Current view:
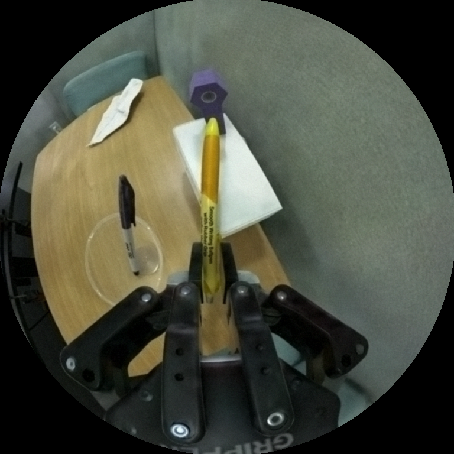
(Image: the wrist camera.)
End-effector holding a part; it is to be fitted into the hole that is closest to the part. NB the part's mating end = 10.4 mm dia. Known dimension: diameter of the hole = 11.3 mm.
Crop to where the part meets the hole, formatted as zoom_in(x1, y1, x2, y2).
zoom_in(150, 80, 250, 180)
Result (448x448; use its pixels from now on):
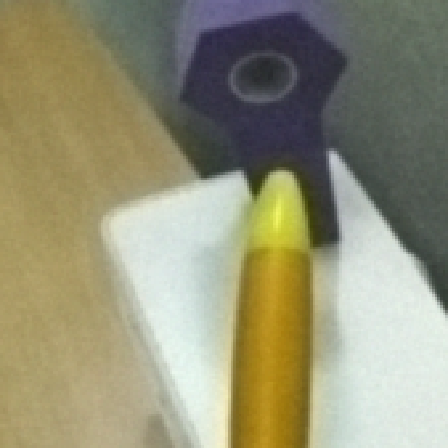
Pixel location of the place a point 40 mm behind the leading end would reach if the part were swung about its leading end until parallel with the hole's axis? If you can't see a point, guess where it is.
(316, 370)
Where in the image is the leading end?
(281, 176)
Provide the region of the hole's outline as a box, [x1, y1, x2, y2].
[232, 54, 293, 99]
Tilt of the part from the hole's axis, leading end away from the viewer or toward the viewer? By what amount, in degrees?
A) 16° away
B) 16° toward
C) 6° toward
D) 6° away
B
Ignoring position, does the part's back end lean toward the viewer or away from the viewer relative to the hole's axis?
Away
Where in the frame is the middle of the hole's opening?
(263, 77)
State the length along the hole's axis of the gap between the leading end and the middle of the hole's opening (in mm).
31.6 mm
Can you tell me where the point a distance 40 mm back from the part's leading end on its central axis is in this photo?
(271, 404)
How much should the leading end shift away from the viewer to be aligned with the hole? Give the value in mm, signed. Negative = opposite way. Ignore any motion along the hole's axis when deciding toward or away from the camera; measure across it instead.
0.4
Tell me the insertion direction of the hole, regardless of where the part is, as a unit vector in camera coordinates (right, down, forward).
[-0.16, -0.98, 0.15]
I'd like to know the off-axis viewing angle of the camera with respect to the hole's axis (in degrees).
34°
